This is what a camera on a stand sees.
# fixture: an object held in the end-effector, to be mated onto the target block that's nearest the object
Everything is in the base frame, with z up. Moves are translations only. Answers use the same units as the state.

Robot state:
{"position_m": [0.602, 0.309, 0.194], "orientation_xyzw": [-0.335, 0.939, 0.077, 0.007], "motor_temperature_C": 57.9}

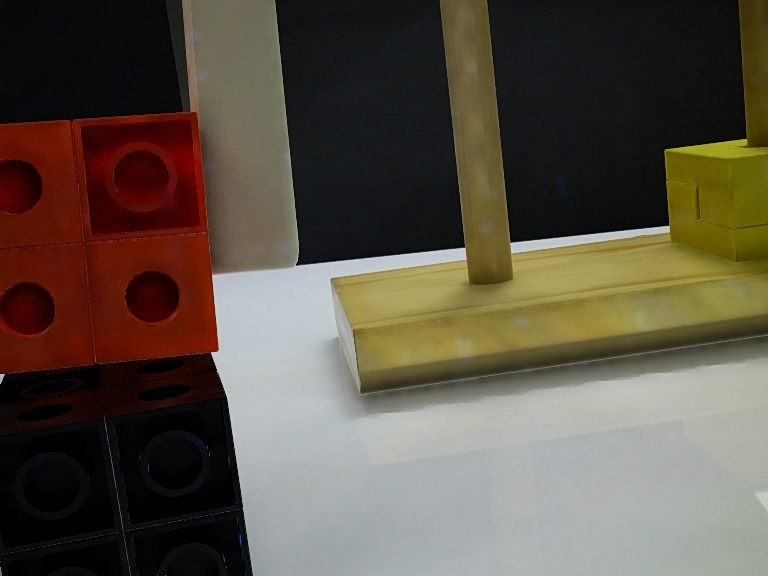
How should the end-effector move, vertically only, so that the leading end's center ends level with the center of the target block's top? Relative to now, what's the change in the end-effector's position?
[0.000, 0.000, -0.005]
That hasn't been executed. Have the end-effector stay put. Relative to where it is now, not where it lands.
[0.000, 0.000, 0.000]
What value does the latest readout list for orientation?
[-0.335, 0.939, 0.077, 0.007]
